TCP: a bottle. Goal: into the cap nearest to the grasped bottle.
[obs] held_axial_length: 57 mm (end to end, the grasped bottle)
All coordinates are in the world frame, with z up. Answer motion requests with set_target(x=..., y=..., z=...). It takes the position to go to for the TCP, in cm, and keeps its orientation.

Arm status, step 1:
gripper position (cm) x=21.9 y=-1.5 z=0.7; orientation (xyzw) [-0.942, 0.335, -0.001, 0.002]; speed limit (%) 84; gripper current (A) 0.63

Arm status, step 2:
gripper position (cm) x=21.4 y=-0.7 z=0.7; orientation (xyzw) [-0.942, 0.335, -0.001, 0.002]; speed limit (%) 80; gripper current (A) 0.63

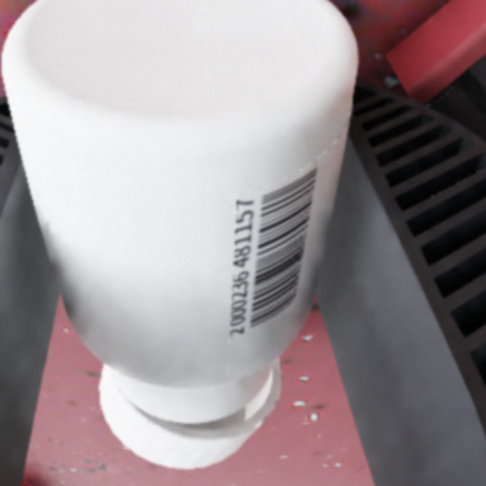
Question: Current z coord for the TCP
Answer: 0.7
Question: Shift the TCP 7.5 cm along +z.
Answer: set_target(x=21.4, y=-0.7, z=8.2)
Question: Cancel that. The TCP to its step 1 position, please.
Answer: set_target(x=21.9, y=-1.5, z=0.7)
